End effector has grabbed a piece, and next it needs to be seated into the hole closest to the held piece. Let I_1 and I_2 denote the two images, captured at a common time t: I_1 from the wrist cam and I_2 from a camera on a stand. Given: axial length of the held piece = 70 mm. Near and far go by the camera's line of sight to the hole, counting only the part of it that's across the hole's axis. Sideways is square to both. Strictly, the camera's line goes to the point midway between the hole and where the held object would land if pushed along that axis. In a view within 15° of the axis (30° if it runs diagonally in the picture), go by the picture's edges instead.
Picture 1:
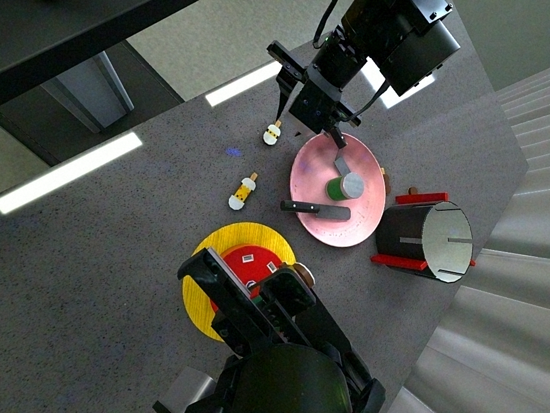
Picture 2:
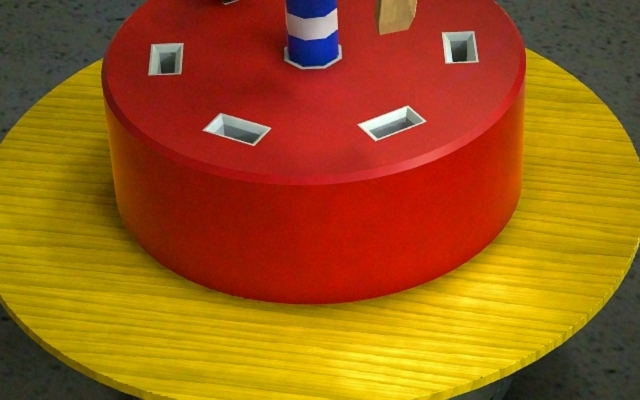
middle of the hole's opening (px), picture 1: (272, 267)
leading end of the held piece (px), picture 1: (278, 270)
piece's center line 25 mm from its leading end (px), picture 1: (287, 272)
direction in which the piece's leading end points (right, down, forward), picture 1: [-0.39, 0.19, 0.90]
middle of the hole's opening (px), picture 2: (392, 123)
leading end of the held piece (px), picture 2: (392, 31)
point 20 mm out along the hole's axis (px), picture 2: (390, 50)
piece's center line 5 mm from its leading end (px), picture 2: (394, 13)
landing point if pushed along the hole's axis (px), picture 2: (394, 122)
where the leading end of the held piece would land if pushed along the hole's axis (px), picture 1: (271, 267)
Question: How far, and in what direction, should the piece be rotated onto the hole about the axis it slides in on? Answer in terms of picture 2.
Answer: 7 degrees counterclockwise
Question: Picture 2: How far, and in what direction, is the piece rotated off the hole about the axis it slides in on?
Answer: 7 degrees clockwise
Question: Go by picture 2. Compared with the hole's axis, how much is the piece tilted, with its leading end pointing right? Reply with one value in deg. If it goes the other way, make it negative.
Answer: -6
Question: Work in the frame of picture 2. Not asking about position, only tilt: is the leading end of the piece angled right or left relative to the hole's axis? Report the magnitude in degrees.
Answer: 6° left
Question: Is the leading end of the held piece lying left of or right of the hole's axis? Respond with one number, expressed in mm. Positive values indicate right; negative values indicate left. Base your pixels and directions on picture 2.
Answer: 1
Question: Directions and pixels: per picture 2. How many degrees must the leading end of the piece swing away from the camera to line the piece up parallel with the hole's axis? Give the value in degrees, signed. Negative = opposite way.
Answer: -3
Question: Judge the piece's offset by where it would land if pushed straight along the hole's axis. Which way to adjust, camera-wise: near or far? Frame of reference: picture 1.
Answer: Far.
